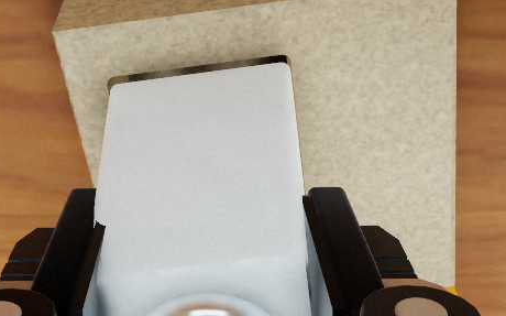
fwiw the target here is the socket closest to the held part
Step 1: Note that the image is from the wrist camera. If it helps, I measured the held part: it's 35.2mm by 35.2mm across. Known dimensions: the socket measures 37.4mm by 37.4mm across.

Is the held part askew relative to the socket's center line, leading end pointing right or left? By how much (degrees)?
Right, 1°
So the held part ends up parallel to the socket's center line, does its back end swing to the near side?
No
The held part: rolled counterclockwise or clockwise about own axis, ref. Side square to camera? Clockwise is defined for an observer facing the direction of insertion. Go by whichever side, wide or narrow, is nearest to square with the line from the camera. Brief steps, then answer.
Across its leading end, its midline runs from (125, 162) to (298, 140)
Square to the camera, that would run from (124, 150) to (298, 152)
So it's rolled about 9° counterclockwise
=> Counterclockwise
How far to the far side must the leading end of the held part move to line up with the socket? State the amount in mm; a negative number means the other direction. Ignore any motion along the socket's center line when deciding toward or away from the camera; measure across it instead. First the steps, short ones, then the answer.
Leading end at (211, 151), socket at (210, 143)
Gap along the axis ≈ 6.7 mm
Pushed straight in, it lands at (211, 133)
Its miss has a component of 9.7 px to the near side
Scale that way ≈ 3.99 px/mm
Offset = 9.7 / 3.99 = 2.4 mm
=> 2.4
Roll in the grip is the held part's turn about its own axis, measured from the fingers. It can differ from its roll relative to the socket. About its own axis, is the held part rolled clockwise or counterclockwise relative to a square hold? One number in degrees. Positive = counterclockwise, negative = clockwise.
8
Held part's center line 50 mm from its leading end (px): (209, 305)
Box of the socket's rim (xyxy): [105, 53, 306, 222]
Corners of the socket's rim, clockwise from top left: (105, 77), (290, 53), (306, 202), (139, 222)
